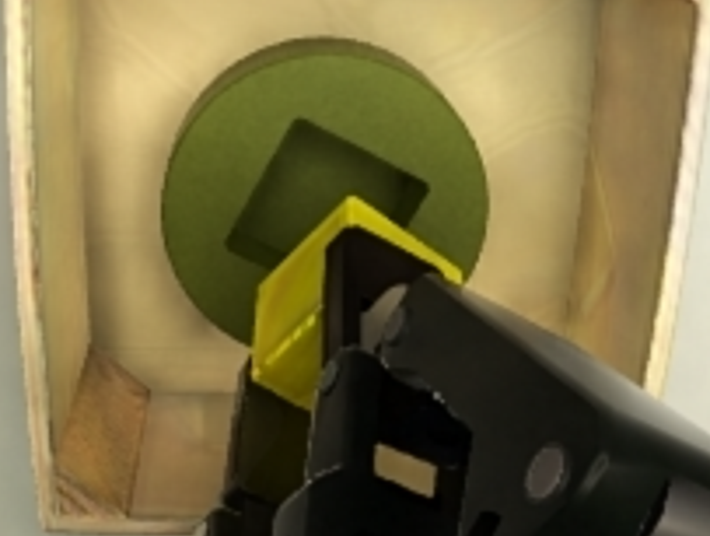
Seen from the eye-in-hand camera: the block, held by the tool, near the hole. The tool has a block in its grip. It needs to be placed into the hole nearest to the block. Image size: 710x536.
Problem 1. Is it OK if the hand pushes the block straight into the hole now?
Not yet. Swing the block's tail end 7° to the right and 13° nearer to the camera, pivoting on its leading end. Twist it 10° anticlockwise, as seen from its tail end. Shift the block 3.8 mm to the left and 6.4 mm nearer to the camera. Then push it straight in.

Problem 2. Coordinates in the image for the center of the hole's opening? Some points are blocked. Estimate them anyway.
[326, 216]

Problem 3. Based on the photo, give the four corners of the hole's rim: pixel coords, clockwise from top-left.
[296, 113], [432, 185], [354, 312], [221, 247]

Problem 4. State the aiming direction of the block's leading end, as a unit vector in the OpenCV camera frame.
[-0.01, -0.58, 0.82]

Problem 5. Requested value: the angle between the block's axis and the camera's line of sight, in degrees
37°

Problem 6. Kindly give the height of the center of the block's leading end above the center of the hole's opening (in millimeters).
23.3 mm

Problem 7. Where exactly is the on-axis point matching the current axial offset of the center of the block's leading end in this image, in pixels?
[334, 254]

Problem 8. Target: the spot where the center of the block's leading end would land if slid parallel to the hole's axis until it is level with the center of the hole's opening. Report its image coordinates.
[349, 239]
